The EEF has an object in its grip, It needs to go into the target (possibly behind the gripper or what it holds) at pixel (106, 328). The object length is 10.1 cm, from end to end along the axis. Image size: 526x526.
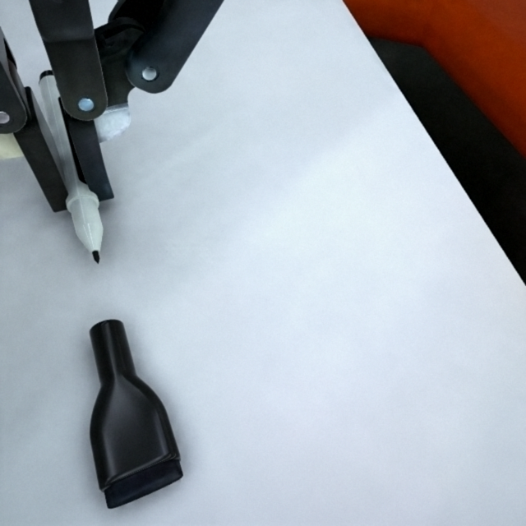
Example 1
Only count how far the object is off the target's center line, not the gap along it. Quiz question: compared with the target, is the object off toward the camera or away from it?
Toward it

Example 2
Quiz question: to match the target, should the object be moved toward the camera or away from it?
Away from it

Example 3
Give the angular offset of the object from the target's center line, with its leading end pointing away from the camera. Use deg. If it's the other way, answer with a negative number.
3

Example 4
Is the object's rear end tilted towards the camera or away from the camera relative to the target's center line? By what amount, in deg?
3° towards

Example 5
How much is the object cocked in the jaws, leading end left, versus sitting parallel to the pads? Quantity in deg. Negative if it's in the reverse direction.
0
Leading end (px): (98, 264)
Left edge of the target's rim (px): (91, 332)
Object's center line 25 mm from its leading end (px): (83, 207)
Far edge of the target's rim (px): (108, 334)
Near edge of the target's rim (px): (104, 320)
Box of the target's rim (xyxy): [91, 320, 121, 335]
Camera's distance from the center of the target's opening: 13.6 cm
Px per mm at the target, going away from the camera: 1.6
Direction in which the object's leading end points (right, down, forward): [0.39, 0.80, -0.46]
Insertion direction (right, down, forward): [0.39, 0.77, -0.50]
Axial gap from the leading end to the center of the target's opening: 21.9 mm
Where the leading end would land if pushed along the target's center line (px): (112, 320)
